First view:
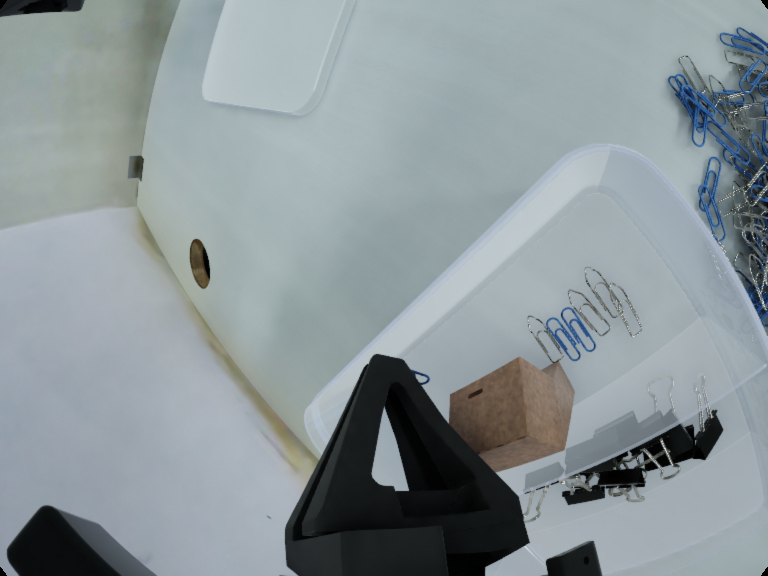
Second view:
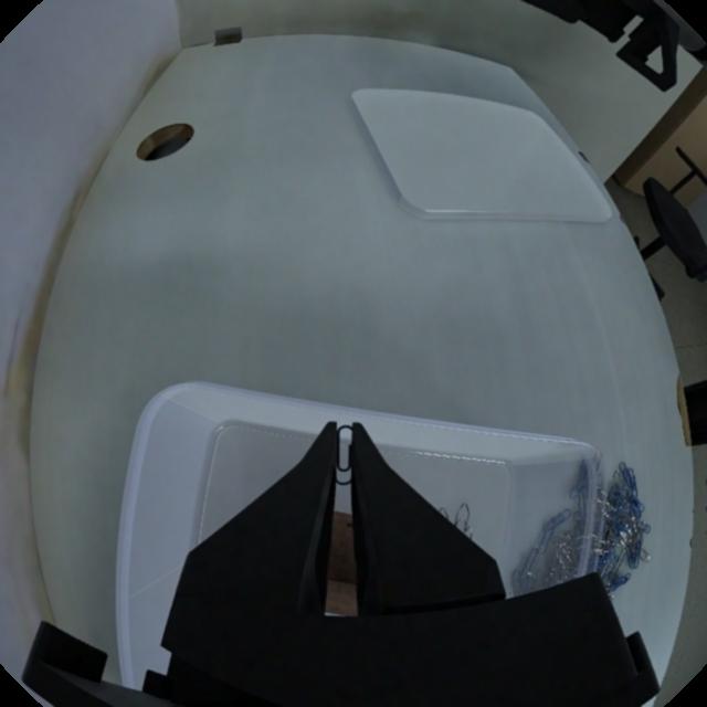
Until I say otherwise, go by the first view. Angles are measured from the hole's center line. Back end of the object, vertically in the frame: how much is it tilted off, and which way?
8°, down
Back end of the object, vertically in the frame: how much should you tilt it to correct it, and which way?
8°, up
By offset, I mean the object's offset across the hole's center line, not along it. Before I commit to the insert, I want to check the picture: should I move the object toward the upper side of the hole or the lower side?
Move it toward the upper side in the picture.
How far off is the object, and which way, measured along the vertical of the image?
4.6 mm toward the bottom
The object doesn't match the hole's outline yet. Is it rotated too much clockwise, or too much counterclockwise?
It's rotated too much counterclockwise.
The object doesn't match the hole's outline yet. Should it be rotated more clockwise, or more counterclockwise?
It should be rotated more clockwise.
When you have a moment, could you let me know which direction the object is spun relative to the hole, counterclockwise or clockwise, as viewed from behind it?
Counterclockwise
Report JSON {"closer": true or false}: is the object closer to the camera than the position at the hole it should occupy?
{"closer": false}
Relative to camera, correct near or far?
Near
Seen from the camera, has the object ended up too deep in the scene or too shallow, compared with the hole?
Too deep
